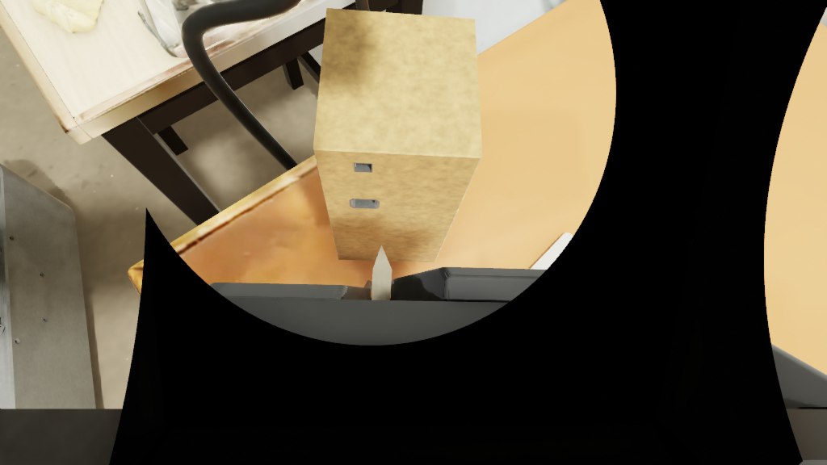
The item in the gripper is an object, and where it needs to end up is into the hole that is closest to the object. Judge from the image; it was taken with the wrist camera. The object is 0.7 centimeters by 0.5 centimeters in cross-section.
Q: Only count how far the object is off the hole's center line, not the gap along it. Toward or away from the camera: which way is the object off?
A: Away from the camera
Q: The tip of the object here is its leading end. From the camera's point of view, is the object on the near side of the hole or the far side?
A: The far side.
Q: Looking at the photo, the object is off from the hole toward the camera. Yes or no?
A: No
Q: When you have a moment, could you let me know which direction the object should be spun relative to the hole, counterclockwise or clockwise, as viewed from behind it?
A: Counterclockwise
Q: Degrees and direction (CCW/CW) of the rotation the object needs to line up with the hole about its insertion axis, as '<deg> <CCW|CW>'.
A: 8 CCW
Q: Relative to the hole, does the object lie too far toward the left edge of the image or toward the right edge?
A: It lies too far toward the right edge.
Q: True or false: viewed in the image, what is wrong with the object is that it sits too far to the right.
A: True
